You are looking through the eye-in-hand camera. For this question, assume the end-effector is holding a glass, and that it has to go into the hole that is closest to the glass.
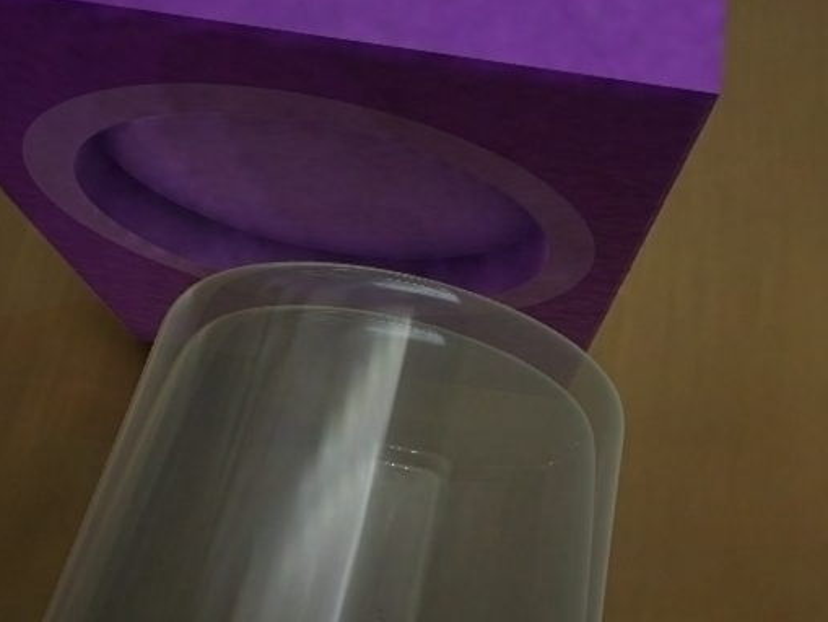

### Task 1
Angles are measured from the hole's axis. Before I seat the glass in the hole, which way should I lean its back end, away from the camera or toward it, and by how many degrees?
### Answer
Away from the camera, by 7.4 degrees.
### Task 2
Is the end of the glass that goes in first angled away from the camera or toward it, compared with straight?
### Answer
away
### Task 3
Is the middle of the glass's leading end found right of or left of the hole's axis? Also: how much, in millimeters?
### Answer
Right, 18.6 mm
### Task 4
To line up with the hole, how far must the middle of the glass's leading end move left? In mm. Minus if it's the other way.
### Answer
+18.6
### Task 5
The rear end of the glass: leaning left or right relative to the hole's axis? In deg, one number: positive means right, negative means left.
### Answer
-4.7
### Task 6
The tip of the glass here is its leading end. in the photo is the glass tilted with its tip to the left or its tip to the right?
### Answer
right
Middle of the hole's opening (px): [316, 226]
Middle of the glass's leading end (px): [400, 363]
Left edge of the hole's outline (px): [76, 182]
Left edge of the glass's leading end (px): [185, 310]
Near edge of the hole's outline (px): [322, 124]
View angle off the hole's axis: 69.6°
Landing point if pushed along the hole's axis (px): [420, 241]
